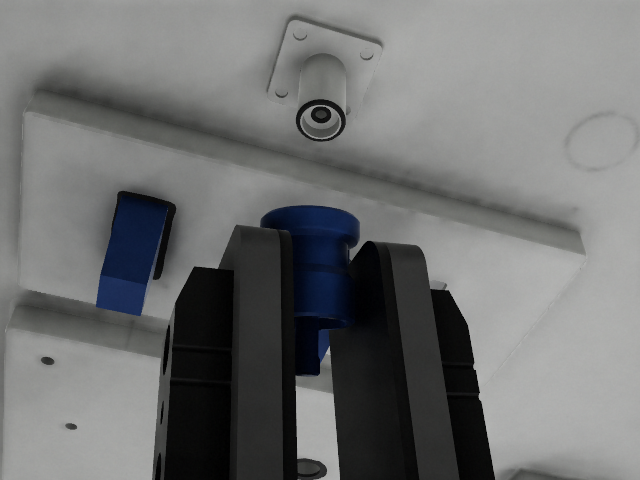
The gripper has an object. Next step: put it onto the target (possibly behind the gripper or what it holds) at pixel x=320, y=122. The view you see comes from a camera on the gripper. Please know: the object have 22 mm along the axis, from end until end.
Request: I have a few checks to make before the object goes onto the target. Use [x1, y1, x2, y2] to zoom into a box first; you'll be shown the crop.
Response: [150, 50, 530, 430]
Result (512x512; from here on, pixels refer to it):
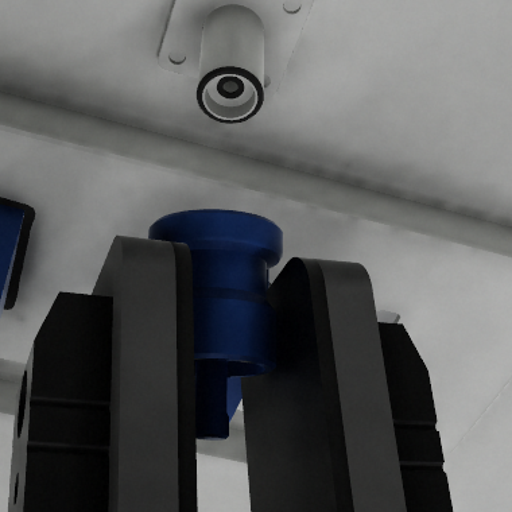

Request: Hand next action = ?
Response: Swing the object's rear end 31° toward the viewer, pivoting on its leading end. Move the object 0.8 mm to the right. Then slide it straight on.

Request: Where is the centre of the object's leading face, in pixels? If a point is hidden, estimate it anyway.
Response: (215, 229)

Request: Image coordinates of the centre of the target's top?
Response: (230, 97)

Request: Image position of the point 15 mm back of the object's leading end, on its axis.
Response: (211, 368)

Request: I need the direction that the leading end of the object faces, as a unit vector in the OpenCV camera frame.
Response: [0.02, -0.96, 0.27]

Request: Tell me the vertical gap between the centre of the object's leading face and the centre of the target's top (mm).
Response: 24.2

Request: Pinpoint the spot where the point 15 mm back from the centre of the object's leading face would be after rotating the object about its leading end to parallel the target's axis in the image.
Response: (209, 334)

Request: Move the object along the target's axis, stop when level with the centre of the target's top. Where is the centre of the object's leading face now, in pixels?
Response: (223, 98)
